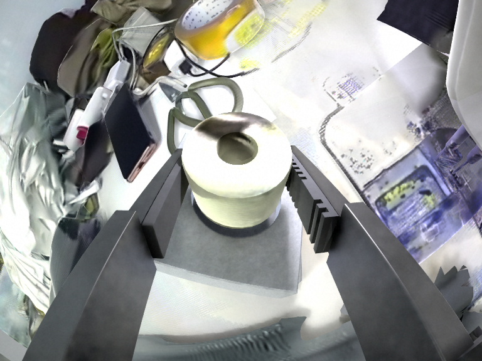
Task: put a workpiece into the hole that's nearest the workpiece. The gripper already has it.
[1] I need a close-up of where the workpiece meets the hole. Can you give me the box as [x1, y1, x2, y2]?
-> [160, 90, 320, 250]
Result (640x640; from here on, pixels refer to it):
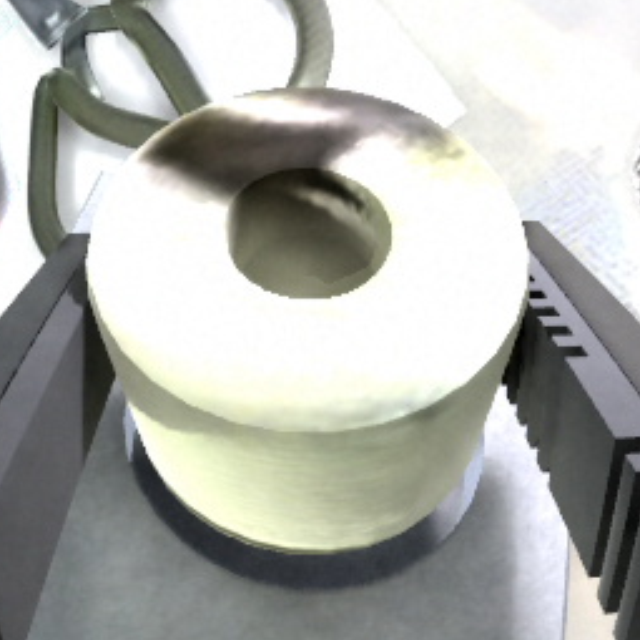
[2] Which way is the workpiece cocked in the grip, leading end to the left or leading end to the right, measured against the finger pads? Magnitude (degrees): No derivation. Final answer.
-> Right, 0.2°
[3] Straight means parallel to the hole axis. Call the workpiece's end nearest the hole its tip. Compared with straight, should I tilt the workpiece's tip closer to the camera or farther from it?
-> Closer to the camera.
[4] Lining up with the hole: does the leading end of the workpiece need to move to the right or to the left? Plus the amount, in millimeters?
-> Right, 0.1 mm
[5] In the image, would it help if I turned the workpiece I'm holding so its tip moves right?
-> No
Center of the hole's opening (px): (307, 416)
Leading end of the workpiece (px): (310, 391)
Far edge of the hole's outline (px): (331, 278)
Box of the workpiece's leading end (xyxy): [139, 254, 480, 558]
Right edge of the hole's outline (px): (486, 447)
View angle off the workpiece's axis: 29.8°
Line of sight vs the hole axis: 32.1°
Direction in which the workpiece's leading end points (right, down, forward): [-0.01, 0.53, 0.85]
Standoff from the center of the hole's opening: 5.5 mm
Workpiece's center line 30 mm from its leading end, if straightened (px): (341, 215)
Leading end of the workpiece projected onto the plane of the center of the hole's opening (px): (306, 415)
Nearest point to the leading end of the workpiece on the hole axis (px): (311, 392)
